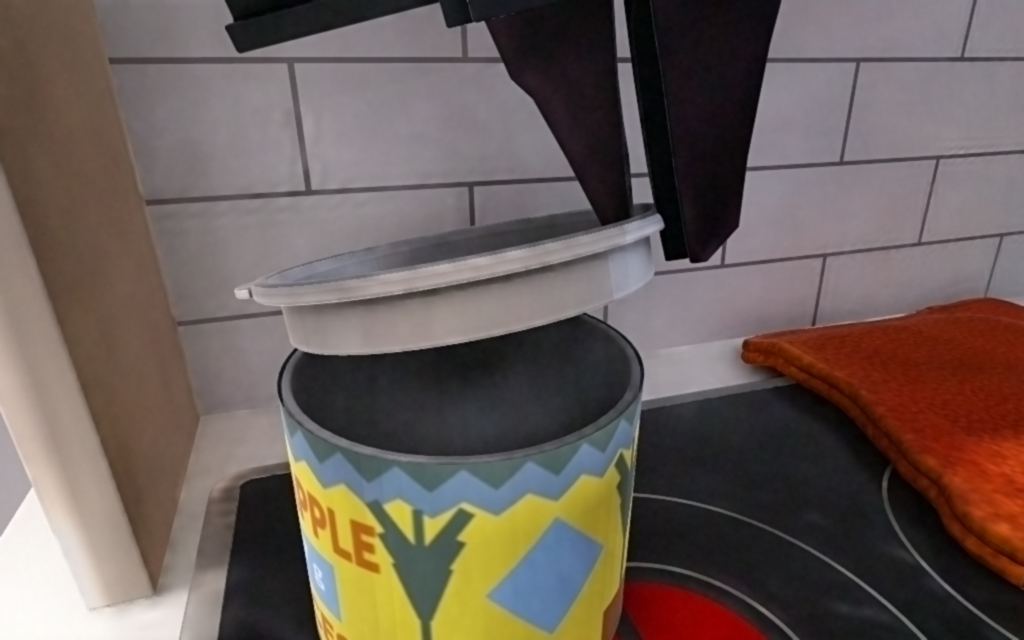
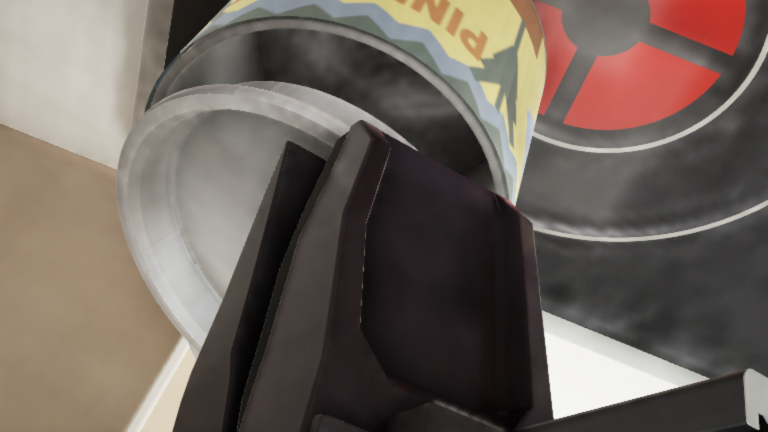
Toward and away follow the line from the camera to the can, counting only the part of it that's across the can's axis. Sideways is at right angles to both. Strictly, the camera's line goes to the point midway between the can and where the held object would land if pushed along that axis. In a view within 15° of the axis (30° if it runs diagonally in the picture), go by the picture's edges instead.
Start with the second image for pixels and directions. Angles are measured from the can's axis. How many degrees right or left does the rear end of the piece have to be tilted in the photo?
13° right.
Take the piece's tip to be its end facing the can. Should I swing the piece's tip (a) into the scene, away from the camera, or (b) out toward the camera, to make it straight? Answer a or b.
a
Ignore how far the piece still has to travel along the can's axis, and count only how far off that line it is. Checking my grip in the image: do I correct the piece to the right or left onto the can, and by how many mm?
Left, 5 mm
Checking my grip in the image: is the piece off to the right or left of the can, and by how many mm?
Right, 5 mm
